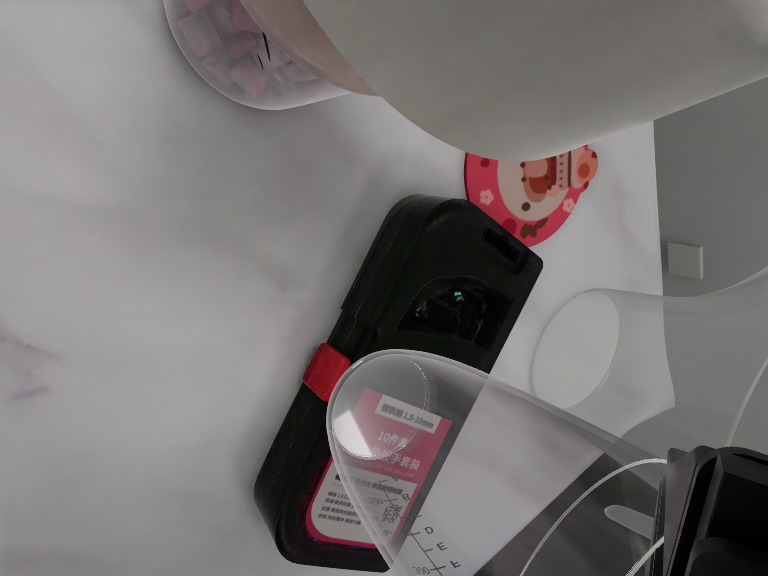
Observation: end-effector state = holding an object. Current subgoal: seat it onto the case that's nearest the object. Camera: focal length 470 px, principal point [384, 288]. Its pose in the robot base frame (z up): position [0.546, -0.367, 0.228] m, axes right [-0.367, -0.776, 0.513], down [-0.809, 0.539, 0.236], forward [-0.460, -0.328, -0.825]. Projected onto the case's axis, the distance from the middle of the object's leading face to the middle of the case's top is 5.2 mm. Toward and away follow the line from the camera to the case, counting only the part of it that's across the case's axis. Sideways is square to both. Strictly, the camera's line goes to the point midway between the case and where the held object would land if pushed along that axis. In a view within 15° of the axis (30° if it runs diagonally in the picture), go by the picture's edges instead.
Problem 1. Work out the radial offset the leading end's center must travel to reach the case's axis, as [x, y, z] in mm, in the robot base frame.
[-15.0, -21.8, 0.0]
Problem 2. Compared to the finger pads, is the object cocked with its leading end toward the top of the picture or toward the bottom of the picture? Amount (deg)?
0 degrees
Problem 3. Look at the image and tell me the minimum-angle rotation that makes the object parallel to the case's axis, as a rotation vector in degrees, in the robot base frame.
[1, -3, 0]
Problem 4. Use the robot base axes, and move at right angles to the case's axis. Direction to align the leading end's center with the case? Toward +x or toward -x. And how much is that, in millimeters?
-x, 15 mm
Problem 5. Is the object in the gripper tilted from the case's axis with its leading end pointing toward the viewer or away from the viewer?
Away
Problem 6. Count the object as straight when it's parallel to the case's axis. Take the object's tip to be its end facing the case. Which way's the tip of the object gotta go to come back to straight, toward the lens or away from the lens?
Toward
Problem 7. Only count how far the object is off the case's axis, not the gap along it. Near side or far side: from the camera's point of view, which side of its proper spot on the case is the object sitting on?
Near side
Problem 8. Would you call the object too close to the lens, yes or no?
Yes
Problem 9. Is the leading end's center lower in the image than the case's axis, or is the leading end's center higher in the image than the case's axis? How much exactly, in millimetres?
Lower, 16 mm
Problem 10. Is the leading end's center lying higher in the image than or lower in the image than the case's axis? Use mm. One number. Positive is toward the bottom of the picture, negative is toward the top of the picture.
16
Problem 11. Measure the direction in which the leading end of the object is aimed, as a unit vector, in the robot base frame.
[-0.06, -0.02, -1.00]
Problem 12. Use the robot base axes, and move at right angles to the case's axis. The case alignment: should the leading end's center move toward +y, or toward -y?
-y
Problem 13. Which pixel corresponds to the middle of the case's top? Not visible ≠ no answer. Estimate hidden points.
[414, 395]
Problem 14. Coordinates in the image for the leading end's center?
[379, 404]
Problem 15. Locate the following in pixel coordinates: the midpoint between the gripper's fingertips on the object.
[691, 473]
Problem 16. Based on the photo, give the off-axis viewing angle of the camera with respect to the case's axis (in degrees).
44 degrees
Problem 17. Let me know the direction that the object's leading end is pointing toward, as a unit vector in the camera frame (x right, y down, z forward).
[-0.47, -0.20, 0.86]
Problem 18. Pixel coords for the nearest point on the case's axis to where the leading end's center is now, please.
[420, 399]
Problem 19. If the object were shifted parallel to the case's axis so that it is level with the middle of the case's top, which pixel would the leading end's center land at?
[375, 400]
